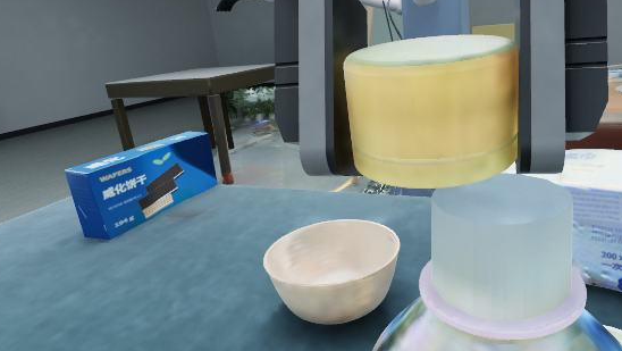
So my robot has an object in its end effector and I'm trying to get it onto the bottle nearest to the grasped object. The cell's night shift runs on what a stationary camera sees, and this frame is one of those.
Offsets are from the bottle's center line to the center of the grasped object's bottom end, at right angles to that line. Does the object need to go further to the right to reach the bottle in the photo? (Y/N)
Y
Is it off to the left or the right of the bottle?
left
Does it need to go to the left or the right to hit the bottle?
right
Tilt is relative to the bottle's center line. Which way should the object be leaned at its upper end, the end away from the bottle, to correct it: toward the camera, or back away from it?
Back away from it
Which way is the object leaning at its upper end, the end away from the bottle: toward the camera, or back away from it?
Toward the camera
